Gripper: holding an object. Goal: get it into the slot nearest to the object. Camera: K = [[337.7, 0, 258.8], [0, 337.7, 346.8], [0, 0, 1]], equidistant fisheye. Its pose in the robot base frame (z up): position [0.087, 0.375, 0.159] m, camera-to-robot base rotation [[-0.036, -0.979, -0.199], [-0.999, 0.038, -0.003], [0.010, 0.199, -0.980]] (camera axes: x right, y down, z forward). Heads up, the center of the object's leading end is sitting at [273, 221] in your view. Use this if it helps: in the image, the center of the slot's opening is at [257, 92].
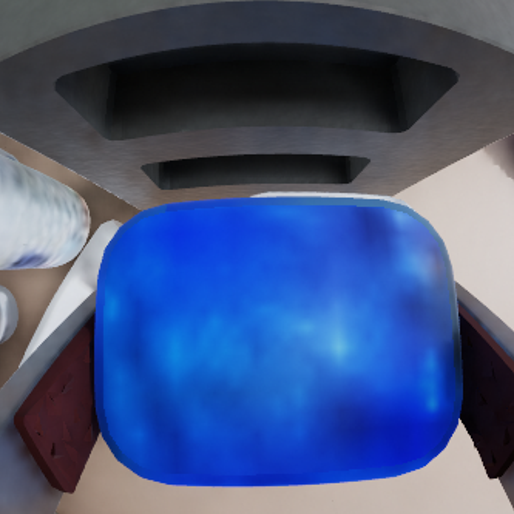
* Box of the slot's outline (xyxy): [42, 74, 471, 143]
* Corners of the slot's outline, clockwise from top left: [42, 82], [471, 74], [401, 135], [110, 143]
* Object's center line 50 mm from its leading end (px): [281, 467]
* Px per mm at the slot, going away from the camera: 2.7
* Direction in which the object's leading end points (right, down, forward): [-0.03, -1.00, 0.04]
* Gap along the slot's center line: 22.9 mm
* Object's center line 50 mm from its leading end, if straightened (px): [280, 445]
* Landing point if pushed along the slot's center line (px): [269, 122]

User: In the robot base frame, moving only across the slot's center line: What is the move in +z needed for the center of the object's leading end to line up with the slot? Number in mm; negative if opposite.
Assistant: 13.4

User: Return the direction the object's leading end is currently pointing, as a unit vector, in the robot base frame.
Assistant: [0.97, -0.01, -0.24]

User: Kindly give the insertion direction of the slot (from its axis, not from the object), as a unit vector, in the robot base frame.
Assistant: [1.00, 0.00, 0.00]

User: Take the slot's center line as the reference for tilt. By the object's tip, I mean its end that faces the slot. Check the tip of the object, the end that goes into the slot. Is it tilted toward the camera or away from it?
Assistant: Away from it

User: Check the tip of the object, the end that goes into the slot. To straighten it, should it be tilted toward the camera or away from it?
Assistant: Toward the camera

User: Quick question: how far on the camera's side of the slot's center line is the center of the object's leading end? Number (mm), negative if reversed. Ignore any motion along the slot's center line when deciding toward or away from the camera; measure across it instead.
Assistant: -13.5

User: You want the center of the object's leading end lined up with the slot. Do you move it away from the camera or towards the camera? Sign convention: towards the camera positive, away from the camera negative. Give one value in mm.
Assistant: 13.5

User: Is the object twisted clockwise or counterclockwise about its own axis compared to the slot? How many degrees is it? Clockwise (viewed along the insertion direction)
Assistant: Counterclockwise, 2°

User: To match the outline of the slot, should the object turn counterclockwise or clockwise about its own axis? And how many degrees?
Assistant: Clockwise, 2°

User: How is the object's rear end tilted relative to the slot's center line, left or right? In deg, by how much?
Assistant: 0°
